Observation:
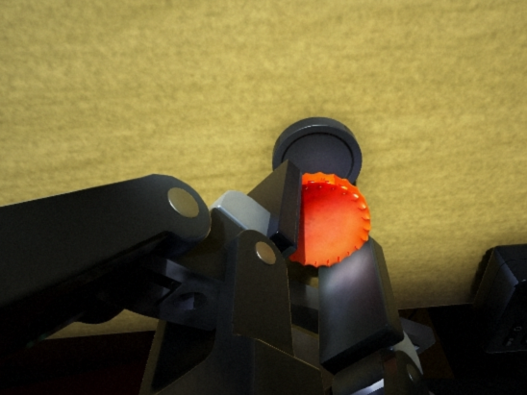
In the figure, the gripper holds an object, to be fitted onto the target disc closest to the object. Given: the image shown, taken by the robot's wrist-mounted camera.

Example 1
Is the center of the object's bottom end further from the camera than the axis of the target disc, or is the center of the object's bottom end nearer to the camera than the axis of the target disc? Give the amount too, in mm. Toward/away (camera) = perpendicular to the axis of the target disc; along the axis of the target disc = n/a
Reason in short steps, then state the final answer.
Leading end at (318, 216), target disc at (317, 165)
Gap along the axis ≈ 19.8 mm
Pushed straight on, it lands at (312, 180)
Its miss has a component of 13.7 px further from the camera
Scale that way ≈ 2.31 px/mm
Offset = 13.7 / 2.31 = 5.9 mm
Final answer: 5.9 mm further
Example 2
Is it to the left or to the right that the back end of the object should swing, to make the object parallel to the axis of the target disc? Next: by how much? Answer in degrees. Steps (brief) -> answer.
Leading end at (318, 216)
10 mm back along its center line: (317, 234)
If it were straight, that would be at (321, 237)
The difference has a component of 3.4 px to the left
At about 3.38 px/mm, that's 3.4 / 3.38 = 1.0 mm
Its back end leans asin(1.0 / 10) = 6° that way, so its leading end points to the right
Final answer: 6° right
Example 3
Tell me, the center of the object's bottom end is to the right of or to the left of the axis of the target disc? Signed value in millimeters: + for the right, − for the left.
-2.8
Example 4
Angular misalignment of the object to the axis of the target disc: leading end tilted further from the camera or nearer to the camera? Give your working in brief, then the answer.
If it were straight, the object would be seen about 41° from end-on
It's seen about 33° from end-on
Its back end leans 41 - 33 = 8° nearer to the camera, so its leading end points further from the camera
Final answer: further
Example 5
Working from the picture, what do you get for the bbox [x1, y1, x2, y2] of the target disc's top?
[272, 124, 362, 201]
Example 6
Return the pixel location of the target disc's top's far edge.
(323, 200)
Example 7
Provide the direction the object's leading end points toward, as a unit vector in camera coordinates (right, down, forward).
[0.06, -0.47, 0.88]
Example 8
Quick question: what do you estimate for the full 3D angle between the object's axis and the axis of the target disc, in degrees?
10
